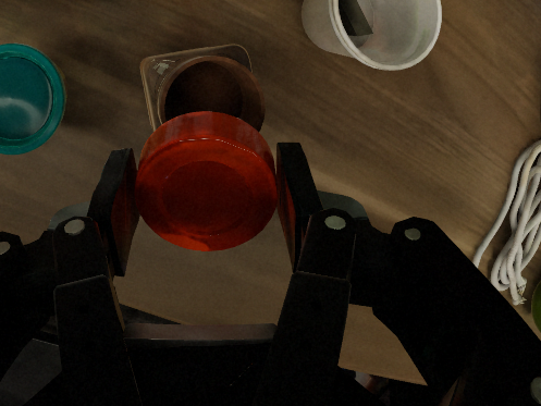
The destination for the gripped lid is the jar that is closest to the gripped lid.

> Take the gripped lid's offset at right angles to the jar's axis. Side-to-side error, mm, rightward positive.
-5 mm
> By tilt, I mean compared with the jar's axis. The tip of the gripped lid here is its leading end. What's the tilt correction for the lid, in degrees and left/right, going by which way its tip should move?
9.7° left
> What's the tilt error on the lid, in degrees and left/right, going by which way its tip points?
9.7° right
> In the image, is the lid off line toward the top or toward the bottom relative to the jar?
Toward the bottom
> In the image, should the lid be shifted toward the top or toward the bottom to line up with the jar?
Toward the top
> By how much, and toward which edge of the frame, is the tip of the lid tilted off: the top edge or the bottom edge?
18.3° toward the top edge
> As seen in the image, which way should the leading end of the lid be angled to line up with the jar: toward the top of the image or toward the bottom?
bottom
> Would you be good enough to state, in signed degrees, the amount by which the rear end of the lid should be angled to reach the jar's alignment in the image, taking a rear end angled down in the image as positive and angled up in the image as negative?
-18.3°
